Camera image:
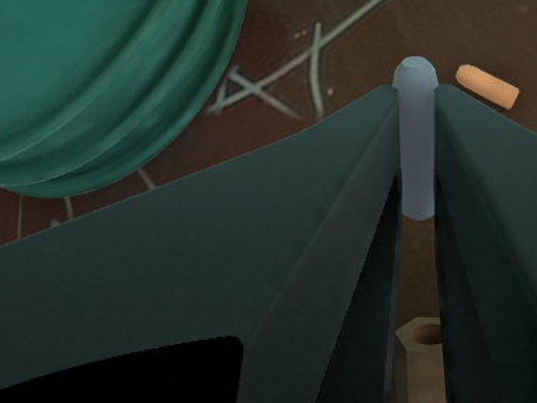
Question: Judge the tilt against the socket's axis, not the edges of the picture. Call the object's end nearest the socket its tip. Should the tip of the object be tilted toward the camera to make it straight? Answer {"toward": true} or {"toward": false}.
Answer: {"toward": true}
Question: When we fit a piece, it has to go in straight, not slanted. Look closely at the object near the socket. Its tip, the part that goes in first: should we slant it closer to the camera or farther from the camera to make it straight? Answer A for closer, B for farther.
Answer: A
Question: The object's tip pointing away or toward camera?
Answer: away
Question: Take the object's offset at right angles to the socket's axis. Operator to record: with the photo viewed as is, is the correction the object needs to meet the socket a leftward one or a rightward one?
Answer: Rightward
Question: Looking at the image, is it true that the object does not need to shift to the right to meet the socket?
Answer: No
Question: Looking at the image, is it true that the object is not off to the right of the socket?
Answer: Yes
